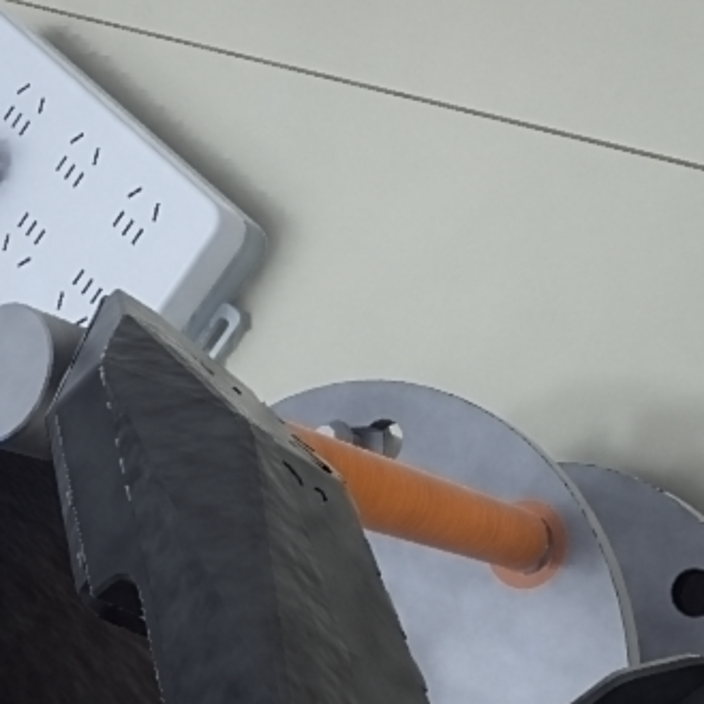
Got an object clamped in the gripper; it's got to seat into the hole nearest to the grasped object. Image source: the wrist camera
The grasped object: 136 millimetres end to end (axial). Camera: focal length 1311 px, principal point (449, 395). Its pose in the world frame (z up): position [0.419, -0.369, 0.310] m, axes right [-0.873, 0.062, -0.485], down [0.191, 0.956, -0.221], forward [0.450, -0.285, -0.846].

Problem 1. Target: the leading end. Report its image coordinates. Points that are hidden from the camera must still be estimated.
(527, 542)
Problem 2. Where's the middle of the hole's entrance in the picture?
(525, 544)
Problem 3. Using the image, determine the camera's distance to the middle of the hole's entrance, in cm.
26.6 cm
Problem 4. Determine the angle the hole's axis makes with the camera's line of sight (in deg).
27°
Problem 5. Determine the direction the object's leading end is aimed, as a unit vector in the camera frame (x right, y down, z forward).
[0.48, 0.23, 0.85]
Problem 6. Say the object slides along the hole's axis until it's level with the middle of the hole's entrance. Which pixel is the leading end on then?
(538, 545)
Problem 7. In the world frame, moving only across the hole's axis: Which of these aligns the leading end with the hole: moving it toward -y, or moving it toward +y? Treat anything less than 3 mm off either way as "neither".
neither
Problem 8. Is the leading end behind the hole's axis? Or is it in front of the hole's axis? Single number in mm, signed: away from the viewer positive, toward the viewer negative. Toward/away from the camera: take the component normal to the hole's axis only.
-3
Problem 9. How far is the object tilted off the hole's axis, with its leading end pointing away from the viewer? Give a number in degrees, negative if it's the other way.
0
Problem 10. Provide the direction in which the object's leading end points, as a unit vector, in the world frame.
[0.01, 0.01, -1.00]
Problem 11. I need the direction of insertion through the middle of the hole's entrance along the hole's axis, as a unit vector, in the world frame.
[0.00, 0.00, -1.00]
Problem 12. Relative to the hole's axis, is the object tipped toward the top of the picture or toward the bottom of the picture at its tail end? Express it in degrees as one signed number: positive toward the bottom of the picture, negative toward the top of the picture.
-1
